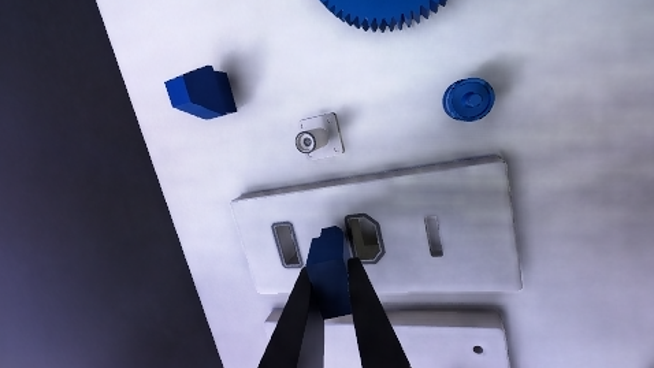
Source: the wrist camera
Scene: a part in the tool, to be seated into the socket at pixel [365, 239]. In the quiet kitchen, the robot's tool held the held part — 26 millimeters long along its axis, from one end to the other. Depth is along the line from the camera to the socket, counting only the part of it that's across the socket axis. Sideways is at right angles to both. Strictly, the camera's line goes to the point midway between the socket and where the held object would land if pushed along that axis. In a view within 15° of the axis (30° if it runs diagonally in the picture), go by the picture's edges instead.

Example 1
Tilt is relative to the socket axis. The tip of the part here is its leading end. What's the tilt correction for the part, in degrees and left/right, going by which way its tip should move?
15° right
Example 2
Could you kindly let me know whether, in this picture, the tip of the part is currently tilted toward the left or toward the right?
The tip is tilted toward the left.
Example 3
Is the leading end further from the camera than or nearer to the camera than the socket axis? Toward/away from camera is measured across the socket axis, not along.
further
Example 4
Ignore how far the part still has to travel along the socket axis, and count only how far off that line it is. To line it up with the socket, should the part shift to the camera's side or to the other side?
the camera's side
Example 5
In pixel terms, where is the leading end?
[336, 244]
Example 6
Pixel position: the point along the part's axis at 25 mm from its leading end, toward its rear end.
[333, 287]
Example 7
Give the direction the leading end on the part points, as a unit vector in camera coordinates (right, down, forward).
[0.00, -0.24, 0.97]
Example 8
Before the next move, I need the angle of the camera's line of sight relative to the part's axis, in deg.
32°
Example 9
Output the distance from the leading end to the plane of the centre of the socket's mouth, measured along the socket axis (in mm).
2.9 mm
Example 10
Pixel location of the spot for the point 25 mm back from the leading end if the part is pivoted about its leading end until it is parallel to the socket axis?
[312, 283]
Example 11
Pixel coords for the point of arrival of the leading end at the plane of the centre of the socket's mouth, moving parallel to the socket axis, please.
[338, 240]
